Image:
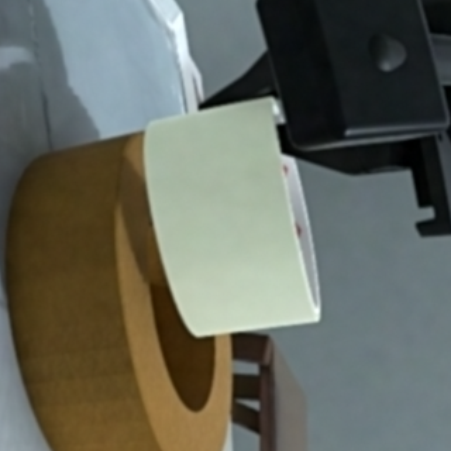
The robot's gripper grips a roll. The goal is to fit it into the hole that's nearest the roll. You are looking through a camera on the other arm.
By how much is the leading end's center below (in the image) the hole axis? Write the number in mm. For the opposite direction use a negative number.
-30.9
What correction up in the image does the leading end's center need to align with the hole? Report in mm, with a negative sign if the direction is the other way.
-30.9
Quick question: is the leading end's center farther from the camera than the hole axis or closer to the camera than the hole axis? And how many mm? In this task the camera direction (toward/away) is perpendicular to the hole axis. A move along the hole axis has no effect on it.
Closer, 15.5 mm
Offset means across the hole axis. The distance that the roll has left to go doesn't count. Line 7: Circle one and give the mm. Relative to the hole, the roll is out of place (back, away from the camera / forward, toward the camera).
Forward, toward the camera, 15.5 mm
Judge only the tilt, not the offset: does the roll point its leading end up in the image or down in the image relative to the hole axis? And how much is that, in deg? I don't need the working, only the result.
Down, 1°
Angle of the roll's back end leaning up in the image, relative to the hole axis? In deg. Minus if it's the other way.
1
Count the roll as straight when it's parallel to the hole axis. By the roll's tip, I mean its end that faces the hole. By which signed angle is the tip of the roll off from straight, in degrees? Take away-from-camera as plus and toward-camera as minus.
-4°
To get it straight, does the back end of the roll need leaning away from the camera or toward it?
Toward the camera
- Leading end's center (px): (178, 228)
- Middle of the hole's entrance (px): (185, 306)
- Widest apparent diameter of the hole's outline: 214 px
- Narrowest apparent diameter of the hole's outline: 60 px
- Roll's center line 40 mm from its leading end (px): (278, 211)
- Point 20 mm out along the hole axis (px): (231, 300)
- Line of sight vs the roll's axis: 79°
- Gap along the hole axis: 7.6 mm
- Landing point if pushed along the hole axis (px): (160, 231)
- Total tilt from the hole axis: 5°
